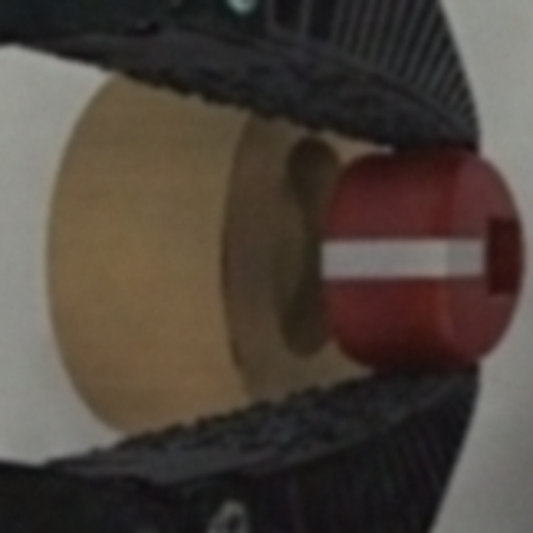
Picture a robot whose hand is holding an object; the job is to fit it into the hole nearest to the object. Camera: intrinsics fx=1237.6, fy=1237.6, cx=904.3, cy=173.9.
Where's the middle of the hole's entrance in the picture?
[318, 246]
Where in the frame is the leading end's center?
[371, 259]
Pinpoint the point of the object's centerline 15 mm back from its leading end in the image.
[466, 257]
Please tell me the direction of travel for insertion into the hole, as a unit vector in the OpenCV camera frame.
[-1.00, -0.01, -0.05]
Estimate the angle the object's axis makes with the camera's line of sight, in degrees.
63°
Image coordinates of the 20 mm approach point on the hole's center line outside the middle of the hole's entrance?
[436, 246]
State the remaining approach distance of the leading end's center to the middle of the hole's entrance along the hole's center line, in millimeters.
18.2 mm
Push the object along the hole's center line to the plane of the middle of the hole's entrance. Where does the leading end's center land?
[249, 259]
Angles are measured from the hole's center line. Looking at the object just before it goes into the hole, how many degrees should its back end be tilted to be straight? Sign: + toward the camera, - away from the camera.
-6°
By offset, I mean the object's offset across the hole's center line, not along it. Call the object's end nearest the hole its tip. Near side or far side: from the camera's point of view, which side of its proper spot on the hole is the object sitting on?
Near side
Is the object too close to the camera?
Yes.
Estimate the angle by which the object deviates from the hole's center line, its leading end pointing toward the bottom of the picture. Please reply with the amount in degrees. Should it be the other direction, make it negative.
1
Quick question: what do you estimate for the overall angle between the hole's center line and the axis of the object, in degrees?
6°
